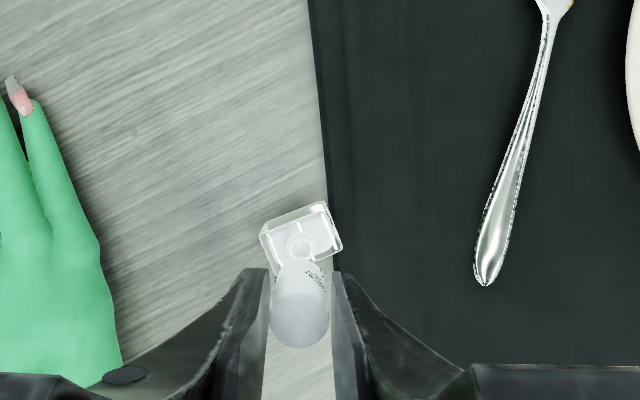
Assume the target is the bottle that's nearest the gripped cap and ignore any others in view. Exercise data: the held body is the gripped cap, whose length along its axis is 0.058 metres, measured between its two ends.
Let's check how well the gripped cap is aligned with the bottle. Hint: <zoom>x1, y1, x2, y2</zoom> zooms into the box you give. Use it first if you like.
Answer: <zoom>240, 200, 340, 300</zoom>
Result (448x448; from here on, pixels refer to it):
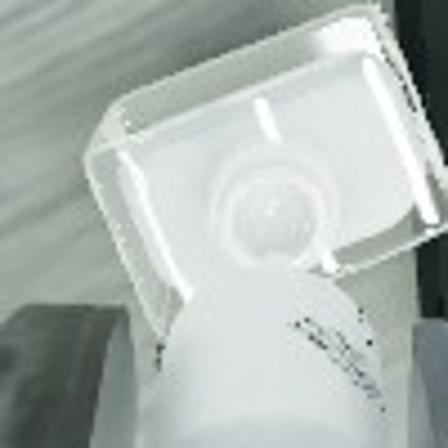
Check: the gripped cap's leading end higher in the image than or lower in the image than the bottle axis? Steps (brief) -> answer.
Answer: Leading end at (273, 265), bottle at (274, 223)
Gap along the axis ≈ 7.2 mm
Pushed straight in, it lands at (273, 245)
Its miss has a component of 22.0 px toward the bottom of the picture
Scale that way ≈ 11.07 px/mm
Offset = 22.0 / 11.07 = 2.0 mm
=> Lower
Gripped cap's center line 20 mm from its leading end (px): (271, 339)
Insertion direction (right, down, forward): [-0.05, -0.13, 0.99]
